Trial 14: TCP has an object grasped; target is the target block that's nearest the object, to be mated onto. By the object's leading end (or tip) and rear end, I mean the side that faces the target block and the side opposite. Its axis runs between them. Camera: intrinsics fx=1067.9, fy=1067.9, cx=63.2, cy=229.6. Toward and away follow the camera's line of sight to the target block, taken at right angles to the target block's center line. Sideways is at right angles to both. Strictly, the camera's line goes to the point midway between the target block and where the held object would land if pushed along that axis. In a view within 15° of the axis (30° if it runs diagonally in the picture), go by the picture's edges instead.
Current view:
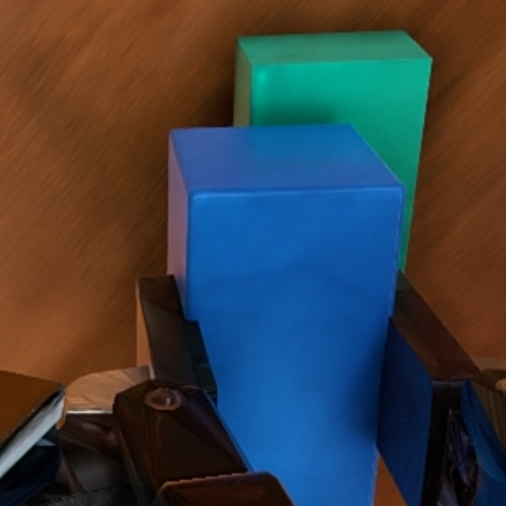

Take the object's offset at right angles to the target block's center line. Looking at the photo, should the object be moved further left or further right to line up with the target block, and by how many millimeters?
Further right, 15.2 mm
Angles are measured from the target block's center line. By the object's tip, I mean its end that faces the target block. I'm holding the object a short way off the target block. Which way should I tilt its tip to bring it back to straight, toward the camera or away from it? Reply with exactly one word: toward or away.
toward
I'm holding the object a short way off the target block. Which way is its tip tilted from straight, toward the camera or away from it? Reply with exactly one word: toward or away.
away
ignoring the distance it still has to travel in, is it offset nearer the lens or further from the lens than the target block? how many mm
further from the lens, 2.6 mm
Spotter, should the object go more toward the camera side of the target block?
Yes
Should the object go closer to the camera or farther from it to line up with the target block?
Closer
